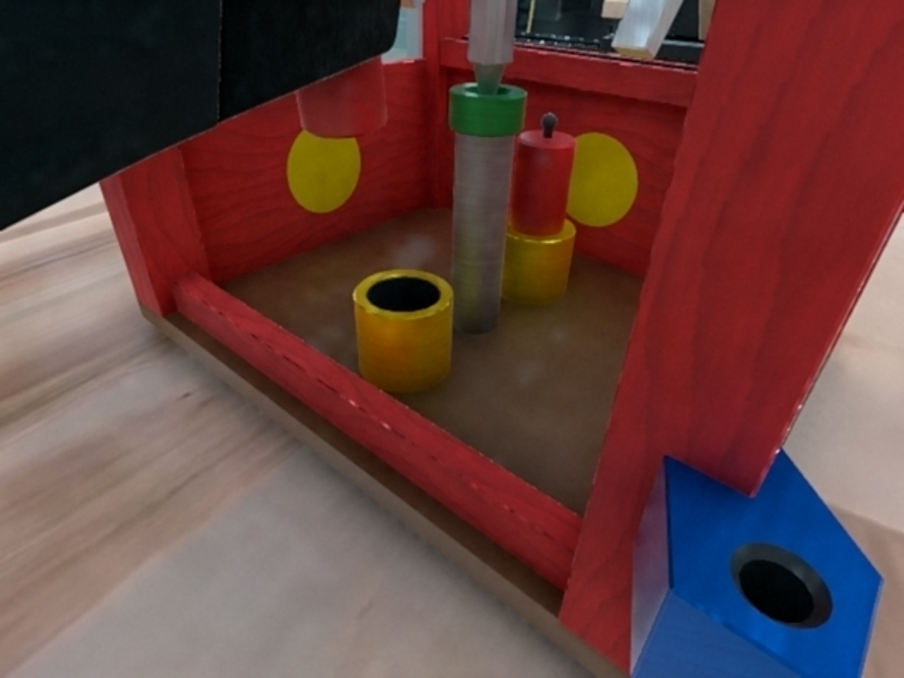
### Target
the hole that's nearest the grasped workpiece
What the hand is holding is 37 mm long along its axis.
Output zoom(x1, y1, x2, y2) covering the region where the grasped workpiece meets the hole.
zoom(160, 0, 490, 330)
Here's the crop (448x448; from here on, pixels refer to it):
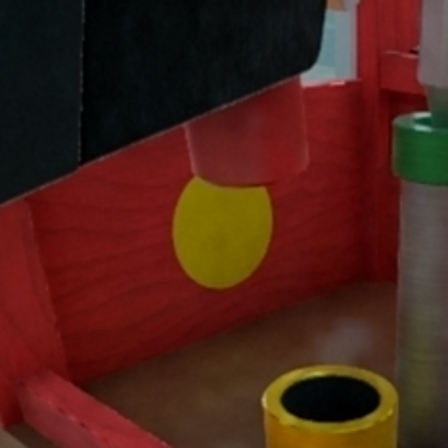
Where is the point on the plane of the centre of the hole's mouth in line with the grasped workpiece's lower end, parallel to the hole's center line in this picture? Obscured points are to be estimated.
x=269, y=400
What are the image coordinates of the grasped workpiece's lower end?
x=252, y=171
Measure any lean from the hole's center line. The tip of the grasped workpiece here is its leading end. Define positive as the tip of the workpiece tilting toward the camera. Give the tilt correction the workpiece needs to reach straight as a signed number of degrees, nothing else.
3
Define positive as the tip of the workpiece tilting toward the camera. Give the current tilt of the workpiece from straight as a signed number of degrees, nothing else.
-3
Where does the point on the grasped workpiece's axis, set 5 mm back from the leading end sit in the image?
x=246, y=128
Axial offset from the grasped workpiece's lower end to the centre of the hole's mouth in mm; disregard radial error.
32.3 mm
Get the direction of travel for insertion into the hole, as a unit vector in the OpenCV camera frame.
[-0.03, 0.83, 0.56]
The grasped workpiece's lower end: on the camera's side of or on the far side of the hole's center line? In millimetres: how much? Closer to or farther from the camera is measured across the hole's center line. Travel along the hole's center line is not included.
camera's side, 0.8 mm
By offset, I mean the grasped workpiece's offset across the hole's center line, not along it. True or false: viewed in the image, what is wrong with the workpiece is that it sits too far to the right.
False
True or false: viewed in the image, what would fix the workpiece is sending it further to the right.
True
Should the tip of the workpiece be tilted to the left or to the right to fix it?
The tip should be tilted to the left.
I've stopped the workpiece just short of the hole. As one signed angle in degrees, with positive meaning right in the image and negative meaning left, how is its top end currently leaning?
-4°
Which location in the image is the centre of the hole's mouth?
x=330, y=395
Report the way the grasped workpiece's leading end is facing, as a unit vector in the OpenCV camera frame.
[0.02, 0.79, 0.62]
